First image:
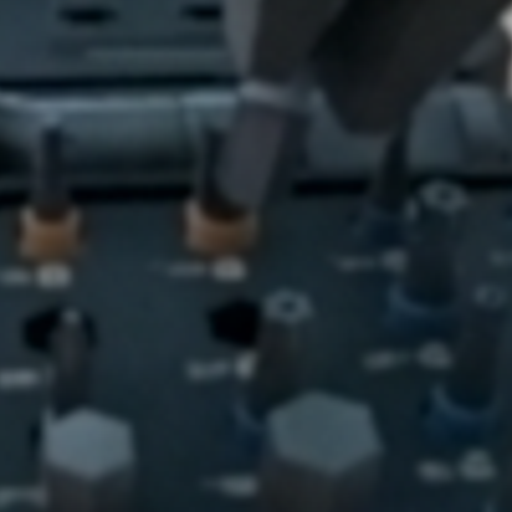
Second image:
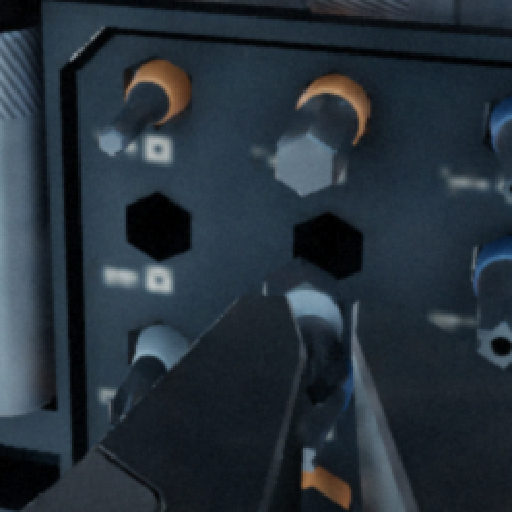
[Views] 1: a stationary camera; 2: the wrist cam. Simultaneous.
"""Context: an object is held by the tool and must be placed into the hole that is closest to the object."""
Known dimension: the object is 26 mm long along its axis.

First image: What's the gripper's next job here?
Tilt the object's rear end 11° left and 16° closer to the camera, pivoting on its leading end. Move the object 1 mm right and 2 mm closer to the camera. Then push it straight in.
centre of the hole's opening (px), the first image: [244, 323]
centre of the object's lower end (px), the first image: [248, 196]
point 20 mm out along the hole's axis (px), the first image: [261, 150]
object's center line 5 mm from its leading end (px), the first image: [263, 146]
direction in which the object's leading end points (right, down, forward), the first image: [-0.25, 0.90, 0.36]
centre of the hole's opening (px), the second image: [328, 248]
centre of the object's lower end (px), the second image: [298, 293]
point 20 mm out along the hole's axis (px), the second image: [287, 347]
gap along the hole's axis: 14 mm
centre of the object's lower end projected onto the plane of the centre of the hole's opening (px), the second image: [325, 230]
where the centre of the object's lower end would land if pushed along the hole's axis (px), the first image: [237, 311]

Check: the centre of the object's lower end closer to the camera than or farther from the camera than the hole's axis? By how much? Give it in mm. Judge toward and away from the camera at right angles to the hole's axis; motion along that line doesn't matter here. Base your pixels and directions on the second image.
closer, 2 mm

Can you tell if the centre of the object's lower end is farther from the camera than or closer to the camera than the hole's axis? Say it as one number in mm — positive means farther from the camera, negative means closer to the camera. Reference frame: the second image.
-2

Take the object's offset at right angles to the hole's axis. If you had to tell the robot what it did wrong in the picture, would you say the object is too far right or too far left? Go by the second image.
I'd say it's too far left.

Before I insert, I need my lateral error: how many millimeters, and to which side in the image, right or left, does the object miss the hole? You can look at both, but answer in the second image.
1 mm, left
